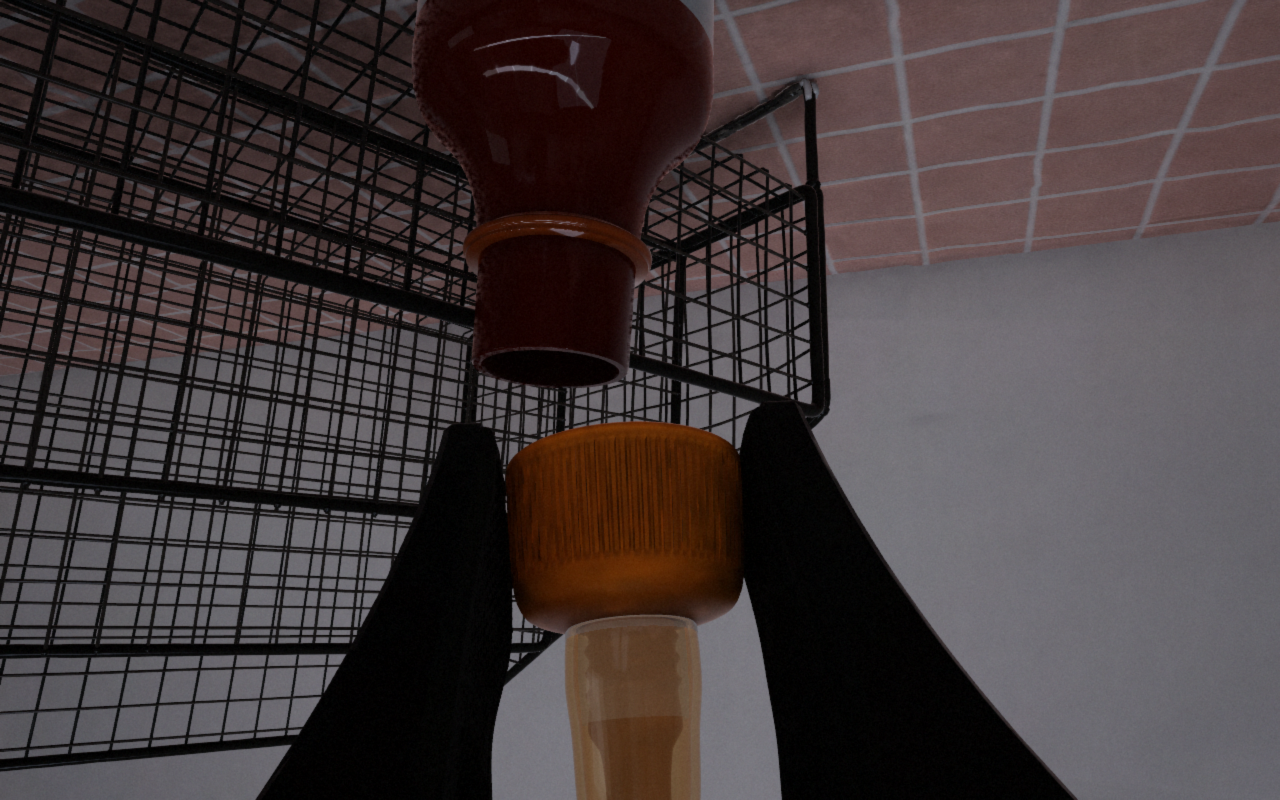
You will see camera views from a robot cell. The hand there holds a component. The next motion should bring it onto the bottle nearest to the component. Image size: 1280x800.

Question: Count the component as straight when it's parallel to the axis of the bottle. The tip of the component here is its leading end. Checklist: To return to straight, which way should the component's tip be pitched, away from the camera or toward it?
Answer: The tip should be pitched 13° toward the camera.
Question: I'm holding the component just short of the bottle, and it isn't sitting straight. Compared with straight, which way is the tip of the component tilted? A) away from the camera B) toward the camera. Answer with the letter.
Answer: A
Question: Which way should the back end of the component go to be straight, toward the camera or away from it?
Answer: Away from the camera, by 13°.
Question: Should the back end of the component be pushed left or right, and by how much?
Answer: Left, 4°
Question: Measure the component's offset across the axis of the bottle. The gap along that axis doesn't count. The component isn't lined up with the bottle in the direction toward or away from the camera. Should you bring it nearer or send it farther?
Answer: Farther
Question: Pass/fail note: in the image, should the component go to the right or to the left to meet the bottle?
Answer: To the left
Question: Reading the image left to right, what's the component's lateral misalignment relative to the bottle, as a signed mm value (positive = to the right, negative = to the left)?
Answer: +11.4 mm
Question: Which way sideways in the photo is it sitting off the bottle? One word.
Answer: right
